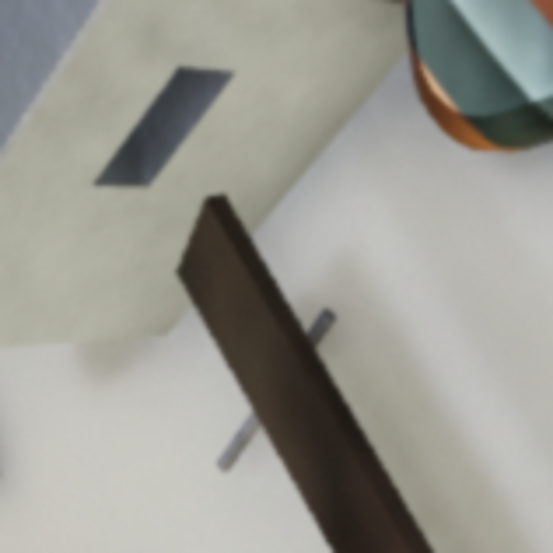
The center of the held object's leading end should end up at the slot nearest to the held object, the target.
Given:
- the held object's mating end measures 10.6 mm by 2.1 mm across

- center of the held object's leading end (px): (198, 231)
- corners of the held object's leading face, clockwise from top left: (205, 197), (224, 193), (191, 263), (173, 267)
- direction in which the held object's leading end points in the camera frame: [-0.48, -0.85, 0.23]
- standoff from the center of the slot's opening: 11 mm
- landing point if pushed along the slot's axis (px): (145, 143)

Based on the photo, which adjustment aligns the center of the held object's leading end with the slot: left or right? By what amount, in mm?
right, 2 mm

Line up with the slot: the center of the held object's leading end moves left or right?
right

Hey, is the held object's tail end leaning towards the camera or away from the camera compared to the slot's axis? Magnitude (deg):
towards, 1 degree

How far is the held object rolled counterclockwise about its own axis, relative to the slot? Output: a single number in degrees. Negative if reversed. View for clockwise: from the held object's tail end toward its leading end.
17
